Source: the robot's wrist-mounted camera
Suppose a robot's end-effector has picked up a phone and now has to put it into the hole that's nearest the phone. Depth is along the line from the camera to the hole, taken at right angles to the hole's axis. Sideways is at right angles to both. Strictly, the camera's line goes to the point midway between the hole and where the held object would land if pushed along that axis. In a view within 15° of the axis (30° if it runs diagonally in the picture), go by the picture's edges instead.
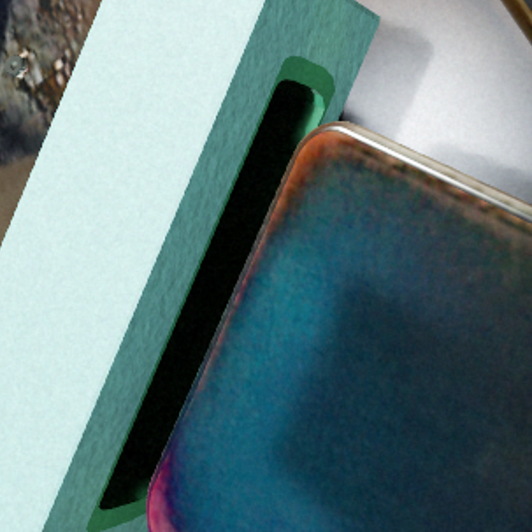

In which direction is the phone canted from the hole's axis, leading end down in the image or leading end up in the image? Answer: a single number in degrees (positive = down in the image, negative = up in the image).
0
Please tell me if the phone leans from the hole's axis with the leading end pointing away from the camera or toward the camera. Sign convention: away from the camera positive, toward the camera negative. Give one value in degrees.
0
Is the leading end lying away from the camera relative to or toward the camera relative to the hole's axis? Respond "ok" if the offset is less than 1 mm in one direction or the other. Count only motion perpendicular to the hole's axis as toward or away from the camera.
toward
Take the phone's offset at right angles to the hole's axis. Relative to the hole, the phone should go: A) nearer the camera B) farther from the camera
B
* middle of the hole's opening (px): (217, 297)
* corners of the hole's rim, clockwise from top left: (280, 75), (330, 95), (161, 493), (95, 513)
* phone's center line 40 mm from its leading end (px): (434, 480)
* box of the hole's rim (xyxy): [95, 75, 330, 513]
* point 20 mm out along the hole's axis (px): (297, 362)
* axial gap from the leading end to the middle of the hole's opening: 7 mm
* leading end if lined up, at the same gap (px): (242, 317)
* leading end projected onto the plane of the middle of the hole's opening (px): (208, 294)
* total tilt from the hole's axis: 0°
